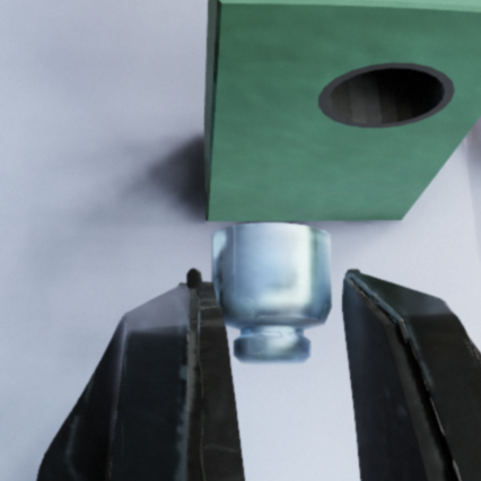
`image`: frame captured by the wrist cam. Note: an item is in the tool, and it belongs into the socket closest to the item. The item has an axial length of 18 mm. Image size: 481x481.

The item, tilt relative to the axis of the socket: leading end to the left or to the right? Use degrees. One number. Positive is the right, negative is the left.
2
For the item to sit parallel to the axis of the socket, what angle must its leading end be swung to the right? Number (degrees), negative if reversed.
-2
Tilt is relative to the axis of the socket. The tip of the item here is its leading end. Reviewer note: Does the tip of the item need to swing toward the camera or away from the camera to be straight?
The tip needs to swing 4° away from the camera.
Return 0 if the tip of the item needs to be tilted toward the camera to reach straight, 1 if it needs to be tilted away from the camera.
1
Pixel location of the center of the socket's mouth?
(386, 97)
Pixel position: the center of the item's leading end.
(270, 236)
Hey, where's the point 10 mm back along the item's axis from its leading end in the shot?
(271, 304)
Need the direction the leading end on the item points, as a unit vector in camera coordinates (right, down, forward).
[0.01, -0.96, 0.27]
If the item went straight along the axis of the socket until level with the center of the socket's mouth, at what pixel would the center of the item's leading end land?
(263, 98)
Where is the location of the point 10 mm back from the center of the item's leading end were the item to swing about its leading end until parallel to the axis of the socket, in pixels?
(273, 303)
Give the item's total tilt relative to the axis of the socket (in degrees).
4
